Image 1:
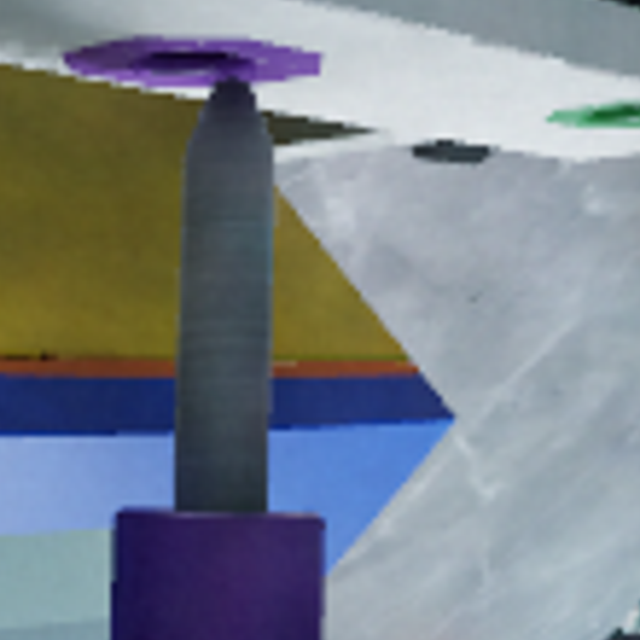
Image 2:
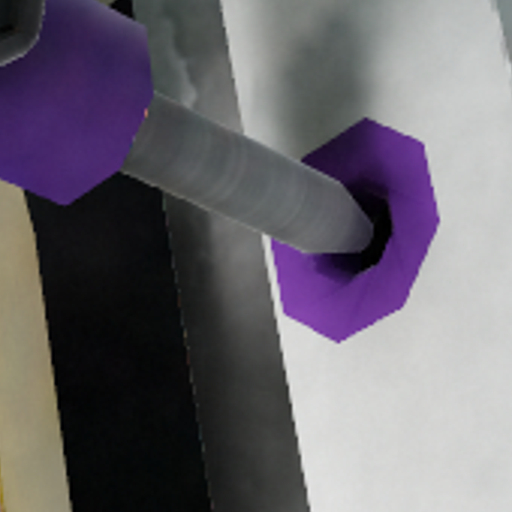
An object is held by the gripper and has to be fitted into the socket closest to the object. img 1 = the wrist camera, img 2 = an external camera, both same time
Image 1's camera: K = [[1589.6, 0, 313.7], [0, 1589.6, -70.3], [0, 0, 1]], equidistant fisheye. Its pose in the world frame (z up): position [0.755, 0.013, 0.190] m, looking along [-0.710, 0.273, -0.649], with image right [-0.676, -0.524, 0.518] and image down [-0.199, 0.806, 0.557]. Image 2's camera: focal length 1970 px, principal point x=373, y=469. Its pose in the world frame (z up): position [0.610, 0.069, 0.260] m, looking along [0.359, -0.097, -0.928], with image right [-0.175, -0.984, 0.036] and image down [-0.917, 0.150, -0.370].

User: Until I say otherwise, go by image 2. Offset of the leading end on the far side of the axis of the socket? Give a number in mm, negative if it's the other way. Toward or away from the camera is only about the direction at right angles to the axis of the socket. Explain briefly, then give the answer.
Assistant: Image 2: leading end at x=363, y=236, socket at x=351, y=230
Image 1: leading end at x=232, y=80, socket at x=193, y=63
Let g be the gap along the axis, d the offset away from image 2's camera, and s the offset downward in image 2
s ≈ 0.2 mm
In image 2 it looks -1.0 mm out along the axis: 0.71 g + 0.7 d = -1.0
In image 1 it looks 2.6 mm across the axis (right is positive): -0.99 d + 0.1 s = 2.6
Solving: g = 1.2 mm, d = -2.6 mm
Answer: -2.6
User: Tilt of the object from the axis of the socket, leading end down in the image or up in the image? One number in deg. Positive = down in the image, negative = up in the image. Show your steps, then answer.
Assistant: Leading end at x=363, y=236
30 mm back along its center line: x=67, y=98
If it were straight, that would be at x=63, y=124
The difference has a component of 26.0 px up in the image
At about 15.11 px/mm, that's 26.0 / 15.11 = 1.7 mm
Its back end leans asin(1.7 / 30) = 3° that way, so its leading end points down in the image
Answer: +3
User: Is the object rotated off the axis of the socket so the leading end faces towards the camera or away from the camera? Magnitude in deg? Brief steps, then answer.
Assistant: If it were straight, the object would be seen about 45° from end-on
It's seen about 46° from end-on
Its back end leans 46 - 45 = 1° away from the camera, so its leading end points towards the camera
Answer: Towards, 1°
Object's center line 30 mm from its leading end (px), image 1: x=219, y=540
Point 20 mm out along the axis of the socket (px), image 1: x=191, y=367
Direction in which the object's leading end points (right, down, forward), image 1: [0.02, -0.94, 0.33]
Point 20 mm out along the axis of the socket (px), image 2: x=164, y=160
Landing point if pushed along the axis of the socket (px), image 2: x=372, y=239
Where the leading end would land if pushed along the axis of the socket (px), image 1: x=232, y=64
